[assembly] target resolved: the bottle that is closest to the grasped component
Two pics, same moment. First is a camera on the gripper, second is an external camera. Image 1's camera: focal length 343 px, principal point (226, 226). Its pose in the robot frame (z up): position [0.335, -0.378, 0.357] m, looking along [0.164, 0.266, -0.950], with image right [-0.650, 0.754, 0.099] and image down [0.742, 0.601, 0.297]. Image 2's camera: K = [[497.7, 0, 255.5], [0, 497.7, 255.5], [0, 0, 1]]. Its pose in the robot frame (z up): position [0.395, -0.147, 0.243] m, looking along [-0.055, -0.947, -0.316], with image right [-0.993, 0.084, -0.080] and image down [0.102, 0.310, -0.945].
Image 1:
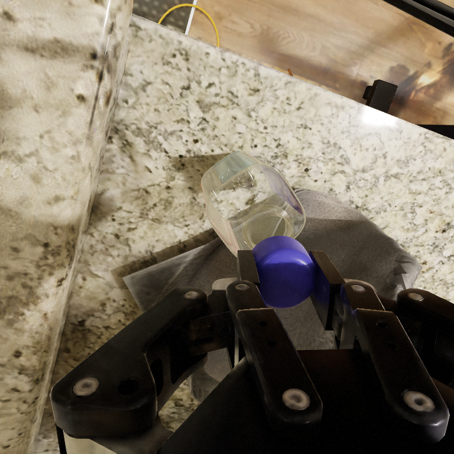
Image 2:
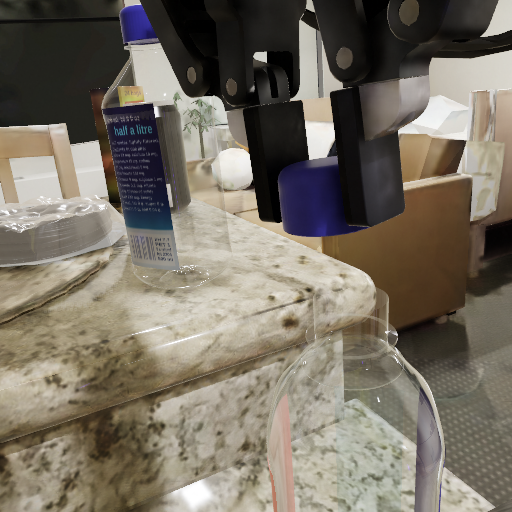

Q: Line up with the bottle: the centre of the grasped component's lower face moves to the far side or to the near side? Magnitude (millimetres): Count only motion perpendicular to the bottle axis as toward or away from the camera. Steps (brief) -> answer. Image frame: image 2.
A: Image 2: leading end at (331, 223), bottle at (350, 297)
Image 1: leading end at (277, 264), bottle at (272, 237)
Let g be the gap along the axis, d the offset away from image 2's camera, and s the offset to the right in image 2
s ≈ -5.6 mm
In image 2 it looks 23.7 mm out along the axis: 0.92 g + 0.4 d + 0.01 s = 23.7
In image 1 it looks 12.7 mm out along the axis: 0.39 g - 0.92 d - 0.02 s = 12.7
Solving: g = 26.8 mm, d = -2.3 mm
Answer: Far side, 2.3 mm
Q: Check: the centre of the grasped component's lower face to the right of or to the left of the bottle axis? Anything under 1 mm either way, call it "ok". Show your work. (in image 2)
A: Leading end at (331, 223), bottle at (350, 297)
Gap along the axis ≈ 26.9 mm
Pushed straight on, it lands at (333, 299)
Its miss has a component of 16.6 px left
Scale that way ≈ 2.97 px/mm
Offset = 16.6 / 2.97 = 5.6 mm
Answer: Left
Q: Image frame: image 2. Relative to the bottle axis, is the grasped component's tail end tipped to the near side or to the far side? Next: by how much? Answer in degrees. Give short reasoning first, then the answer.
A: Leading end at (331, 223)
20 mm back along its center line: (324, 161)
If it were straight, that would be at (329, 161)
The difference has a component of 0.2 px to the far side
At about 0.48 px/mm, that's 0.2 / 0.48 = 0.4 mm
Its tail end leans asin(0.4 / 20) = 1° that way, so its leading end points to the near side
Answer: Far side, 1°
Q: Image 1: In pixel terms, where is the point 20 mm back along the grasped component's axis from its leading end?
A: (285, 282)
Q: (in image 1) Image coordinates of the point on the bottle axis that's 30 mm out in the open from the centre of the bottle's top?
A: (286, 257)
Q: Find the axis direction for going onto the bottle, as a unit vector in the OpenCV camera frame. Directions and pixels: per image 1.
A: [-0.10, -0.30, 0.95]
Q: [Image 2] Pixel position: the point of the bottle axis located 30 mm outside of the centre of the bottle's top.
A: (348, 211)
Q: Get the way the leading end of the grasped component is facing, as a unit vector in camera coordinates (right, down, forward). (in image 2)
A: [0.14, 0.95, 0.29]
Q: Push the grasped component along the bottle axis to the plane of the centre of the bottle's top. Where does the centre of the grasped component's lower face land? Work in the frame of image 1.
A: (266, 245)
